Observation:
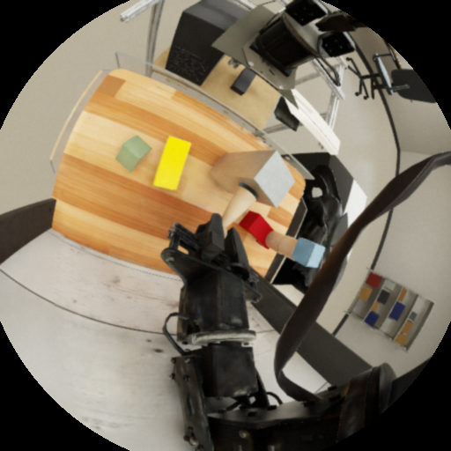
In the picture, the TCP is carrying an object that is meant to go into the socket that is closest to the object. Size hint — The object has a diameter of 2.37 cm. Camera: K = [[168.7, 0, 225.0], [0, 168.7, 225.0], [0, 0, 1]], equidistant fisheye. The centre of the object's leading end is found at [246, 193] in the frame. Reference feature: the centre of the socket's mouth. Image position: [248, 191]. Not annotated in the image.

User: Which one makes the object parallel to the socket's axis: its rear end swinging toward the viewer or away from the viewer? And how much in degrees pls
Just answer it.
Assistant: 0.7° toward
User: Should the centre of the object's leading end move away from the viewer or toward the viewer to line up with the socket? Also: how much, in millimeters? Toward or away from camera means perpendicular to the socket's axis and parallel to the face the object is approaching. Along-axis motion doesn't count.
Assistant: Hard to tell from this view: probably between 1 mm toward and 14 mm away. A closer look or another angle would help.
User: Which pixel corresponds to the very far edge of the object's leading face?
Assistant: [245, 195]
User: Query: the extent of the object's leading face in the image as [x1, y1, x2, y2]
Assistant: [237, 186, 256, 200]
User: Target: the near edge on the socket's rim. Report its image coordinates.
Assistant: [251, 187]
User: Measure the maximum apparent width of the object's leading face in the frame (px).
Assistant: 23
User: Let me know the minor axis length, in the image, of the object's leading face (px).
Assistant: 6
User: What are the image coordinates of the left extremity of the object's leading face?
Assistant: [237, 186]
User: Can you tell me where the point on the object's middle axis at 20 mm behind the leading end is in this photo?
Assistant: [235, 208]
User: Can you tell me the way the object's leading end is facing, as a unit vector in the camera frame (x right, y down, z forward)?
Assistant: [0.61, -0.79, 0.05]
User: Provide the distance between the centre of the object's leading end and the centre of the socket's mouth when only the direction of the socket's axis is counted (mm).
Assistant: 4
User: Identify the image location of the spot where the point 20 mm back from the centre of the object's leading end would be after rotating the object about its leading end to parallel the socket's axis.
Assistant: [235, 208]
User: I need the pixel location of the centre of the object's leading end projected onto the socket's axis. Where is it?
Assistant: [246, 194]
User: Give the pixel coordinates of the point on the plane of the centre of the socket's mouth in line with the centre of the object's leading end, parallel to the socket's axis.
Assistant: [249, 190]
